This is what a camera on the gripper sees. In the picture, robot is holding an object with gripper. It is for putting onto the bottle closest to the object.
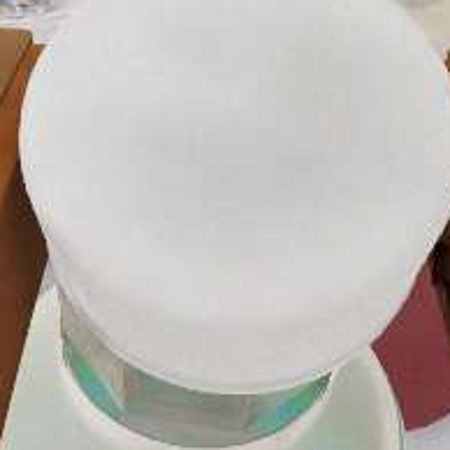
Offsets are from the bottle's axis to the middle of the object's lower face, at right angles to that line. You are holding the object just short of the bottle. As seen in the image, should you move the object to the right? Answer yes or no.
No
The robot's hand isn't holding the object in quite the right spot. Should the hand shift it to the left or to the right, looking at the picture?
It should shift it to the left.
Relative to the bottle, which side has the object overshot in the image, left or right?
Right
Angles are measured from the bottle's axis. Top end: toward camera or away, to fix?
away
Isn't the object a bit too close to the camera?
No
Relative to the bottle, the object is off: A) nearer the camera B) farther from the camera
B
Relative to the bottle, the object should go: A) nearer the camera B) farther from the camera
A
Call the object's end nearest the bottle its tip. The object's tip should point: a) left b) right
a
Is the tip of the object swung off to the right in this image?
Yes.
